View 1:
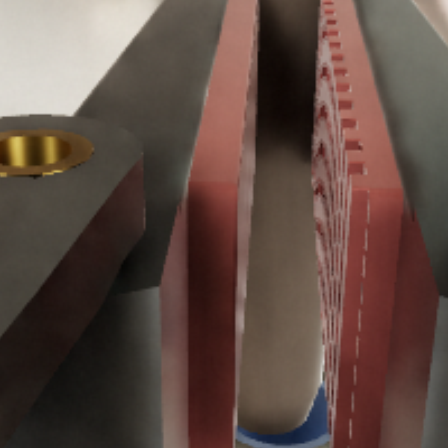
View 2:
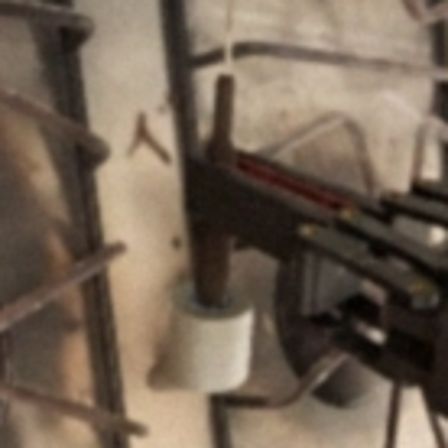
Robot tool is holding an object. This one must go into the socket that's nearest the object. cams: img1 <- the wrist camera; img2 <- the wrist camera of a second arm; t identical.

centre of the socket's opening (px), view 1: (281, 408)
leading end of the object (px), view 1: (267, 413)
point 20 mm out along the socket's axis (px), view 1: (288, 292)
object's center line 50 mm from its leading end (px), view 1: (285, 88)
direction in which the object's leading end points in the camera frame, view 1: [-0.04, 0.87, 0.49]
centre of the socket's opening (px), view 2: (211, 299)
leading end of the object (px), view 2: (211, 301)
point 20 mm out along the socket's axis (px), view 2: (213, 257)
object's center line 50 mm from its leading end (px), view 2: (218, 191)
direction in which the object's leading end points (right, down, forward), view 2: [-0.15, 0.78, 0.61]
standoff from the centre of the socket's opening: 0.3 mm
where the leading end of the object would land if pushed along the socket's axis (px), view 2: (210, 302)
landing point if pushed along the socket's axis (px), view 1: (267, 414)

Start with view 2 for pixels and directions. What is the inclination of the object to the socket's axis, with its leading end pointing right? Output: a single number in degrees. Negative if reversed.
-1

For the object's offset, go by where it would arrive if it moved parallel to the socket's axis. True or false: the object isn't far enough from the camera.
True
